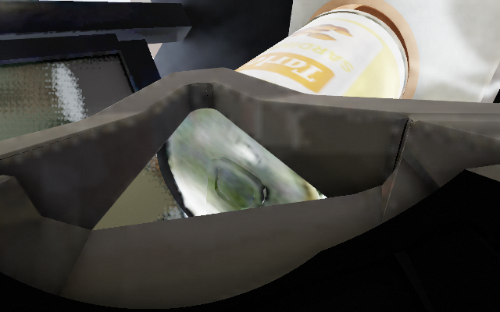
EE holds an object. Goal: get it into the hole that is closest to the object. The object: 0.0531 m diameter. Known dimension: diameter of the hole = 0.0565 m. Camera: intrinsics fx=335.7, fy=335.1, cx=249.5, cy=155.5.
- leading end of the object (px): (342, 73)
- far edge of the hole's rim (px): (302, 82)
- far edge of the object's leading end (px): (293, 89)
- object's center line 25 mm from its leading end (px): (320, 96)
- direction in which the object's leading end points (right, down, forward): [0.52, -0.52, 0.67]
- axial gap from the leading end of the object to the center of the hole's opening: 11.0 mm
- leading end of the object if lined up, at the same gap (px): (334, 73)
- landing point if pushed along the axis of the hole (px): (355, 69)
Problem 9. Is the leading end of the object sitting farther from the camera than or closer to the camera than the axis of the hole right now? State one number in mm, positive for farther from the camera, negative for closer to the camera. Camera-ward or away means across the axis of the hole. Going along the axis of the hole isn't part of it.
-4.0
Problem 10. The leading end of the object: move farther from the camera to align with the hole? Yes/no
yes
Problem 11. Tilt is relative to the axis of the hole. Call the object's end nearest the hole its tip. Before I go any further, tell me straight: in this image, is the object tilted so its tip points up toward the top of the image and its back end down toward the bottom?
Yes
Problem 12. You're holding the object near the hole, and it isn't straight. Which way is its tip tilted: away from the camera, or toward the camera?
away
